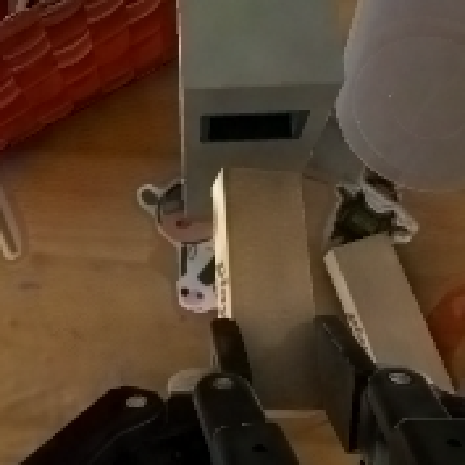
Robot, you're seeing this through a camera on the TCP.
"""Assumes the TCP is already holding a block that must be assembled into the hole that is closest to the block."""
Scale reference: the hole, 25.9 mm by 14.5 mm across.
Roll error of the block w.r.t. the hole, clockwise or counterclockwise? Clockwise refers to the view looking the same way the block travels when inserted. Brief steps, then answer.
Across its leading end, its midline runs from (216, 177) to (292, 183)
Matched to the hole, that would run from (215, 181) to (294, 178)
So it's rolled about 12° clockwise
Final answer: clockwise
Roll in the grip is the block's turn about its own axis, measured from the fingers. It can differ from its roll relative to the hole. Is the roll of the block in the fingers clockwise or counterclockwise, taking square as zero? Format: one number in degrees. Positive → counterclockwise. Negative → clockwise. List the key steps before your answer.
Across its leading end, its midline runs from (216, 177) to (292, 183)
Square in the fingers, that would run from (215, 180) to (294, 179)
So it's rolled about 10° clockwise
Final answer: -10
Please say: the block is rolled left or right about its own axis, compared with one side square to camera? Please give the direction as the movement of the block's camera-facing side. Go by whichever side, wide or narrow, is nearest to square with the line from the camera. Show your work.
Across its leading end, its midline runs from (216, 177) to (292, 183)
Square to the camera, that would run from (215, 184) to (295, 176)
So it's rolled about 20° right
Final answer: right
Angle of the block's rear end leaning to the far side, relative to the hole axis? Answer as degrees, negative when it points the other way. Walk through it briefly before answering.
If it were straight, the block would be seen about 67° from end-on
It's seen about 59° from end-on
Its rear end leans 67 - 59 = 8° to the near side, so its leading end points to the far side
Final answer: -8
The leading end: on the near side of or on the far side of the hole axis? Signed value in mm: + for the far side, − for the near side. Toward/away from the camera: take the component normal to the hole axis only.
15.4
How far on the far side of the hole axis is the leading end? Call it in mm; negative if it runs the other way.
15.4
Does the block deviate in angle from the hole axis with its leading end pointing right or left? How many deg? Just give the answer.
0°
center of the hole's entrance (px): (252, 127)
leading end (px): (255, 180)
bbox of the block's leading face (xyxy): [211, 165, 300, 193]
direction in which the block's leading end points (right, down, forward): [-0.02, -0.94, 0.34]
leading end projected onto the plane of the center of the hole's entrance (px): (253, 150)
